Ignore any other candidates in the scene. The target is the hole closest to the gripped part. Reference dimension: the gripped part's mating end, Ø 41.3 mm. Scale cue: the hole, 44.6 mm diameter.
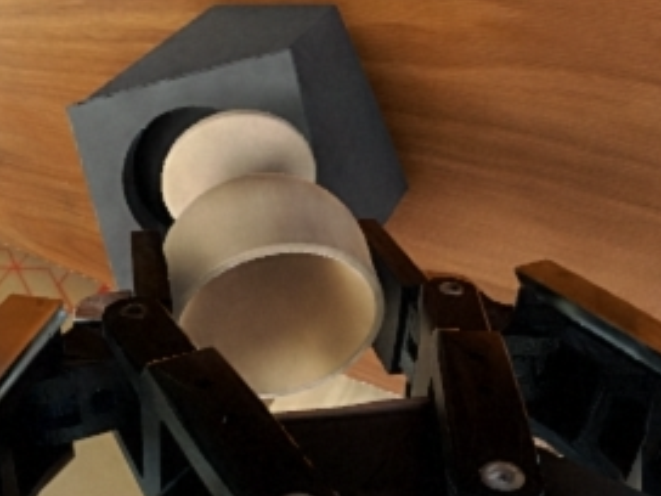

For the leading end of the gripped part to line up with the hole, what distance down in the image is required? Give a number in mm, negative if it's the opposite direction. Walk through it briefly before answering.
Leading end at (237, 174), hole at (196, 181)
Gap along the axis ≈ 17.9 mm
Pushed straight in, it lands at (239, 163)
Its miss has a component of 19.1 px up in the image
Scale that way ≈ 3.35 px/mm
Offset = 19.1 / 3.35 = 5.7 mm
Answer: 5.7

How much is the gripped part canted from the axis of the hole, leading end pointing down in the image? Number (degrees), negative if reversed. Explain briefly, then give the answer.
Leading end at (237, 174)
50 mm back along its center line: (271, 305)
If it were straight, that would be at (232, 218)
The difference has a component of 92.1 px down in the image
At about 4.62 px/mm, that's 92.1 / 4.62 = 19.9 mm
Its tail end leans asin(19.9 / 50) = 23° that way, so its leading end points up in the image
Answer: -23

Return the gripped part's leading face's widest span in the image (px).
152 px

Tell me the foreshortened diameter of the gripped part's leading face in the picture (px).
124 px

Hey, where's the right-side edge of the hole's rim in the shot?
(272, 184)

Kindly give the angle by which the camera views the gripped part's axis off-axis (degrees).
35°

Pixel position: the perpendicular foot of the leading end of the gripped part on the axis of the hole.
(191, 193)
